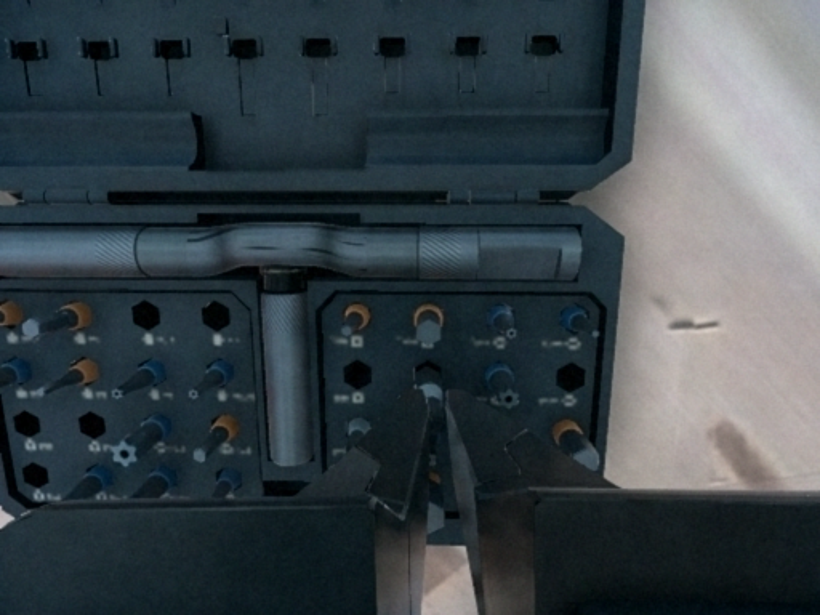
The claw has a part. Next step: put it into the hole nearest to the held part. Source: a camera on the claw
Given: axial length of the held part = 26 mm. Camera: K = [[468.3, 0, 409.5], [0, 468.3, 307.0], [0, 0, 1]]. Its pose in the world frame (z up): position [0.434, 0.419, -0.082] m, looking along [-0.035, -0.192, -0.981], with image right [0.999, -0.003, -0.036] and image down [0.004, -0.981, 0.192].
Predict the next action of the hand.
Swing the part's back end 4 degrees left and 5 degrees toward the camera, pivoting on its leading end. Shift the part 0.5 mm toward the camera. Then guide it straight in.
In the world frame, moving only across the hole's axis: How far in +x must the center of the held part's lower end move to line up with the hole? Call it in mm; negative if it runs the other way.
0.3
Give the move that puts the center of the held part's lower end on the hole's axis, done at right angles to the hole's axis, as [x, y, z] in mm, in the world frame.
[0.3, 0.6, 0.0]
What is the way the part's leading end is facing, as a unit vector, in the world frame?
[-0.07, 0.08, -0.99]
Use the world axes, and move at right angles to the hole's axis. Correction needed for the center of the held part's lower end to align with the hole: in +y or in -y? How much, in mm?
0.6 mm +y
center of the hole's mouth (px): [428, 375]
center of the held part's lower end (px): [426, 378]
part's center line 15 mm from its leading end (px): [431, 406]
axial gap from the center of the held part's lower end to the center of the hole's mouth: 0.6 mm
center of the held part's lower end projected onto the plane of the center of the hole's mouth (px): [426, 377]
